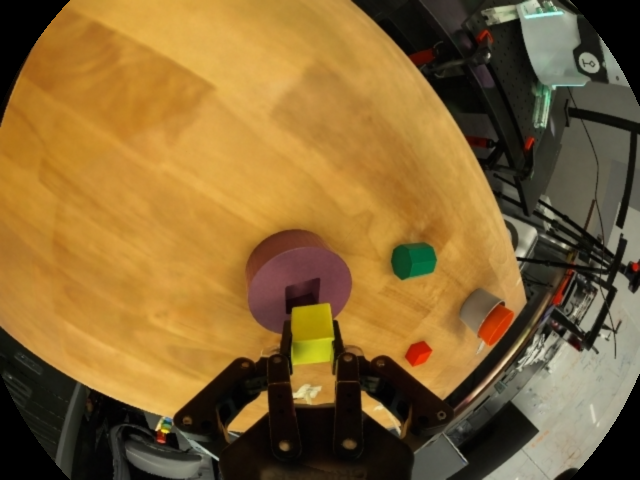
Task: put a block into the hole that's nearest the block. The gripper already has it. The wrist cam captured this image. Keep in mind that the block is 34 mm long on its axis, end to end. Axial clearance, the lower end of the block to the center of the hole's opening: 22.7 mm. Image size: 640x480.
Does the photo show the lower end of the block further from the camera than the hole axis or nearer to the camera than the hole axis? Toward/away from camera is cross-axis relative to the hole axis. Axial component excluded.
further
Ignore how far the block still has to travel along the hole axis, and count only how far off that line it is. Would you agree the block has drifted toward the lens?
No
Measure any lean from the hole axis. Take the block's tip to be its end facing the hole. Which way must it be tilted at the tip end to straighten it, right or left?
left
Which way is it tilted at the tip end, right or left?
right
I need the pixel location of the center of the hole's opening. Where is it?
[302, 296]
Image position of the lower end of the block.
[310, 317]
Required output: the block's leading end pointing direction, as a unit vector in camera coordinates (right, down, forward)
[-0.05, -0.44, 0.89]
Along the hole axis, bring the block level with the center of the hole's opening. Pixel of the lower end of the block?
[302, 301]
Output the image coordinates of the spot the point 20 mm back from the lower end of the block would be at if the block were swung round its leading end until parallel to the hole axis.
[318, 335]
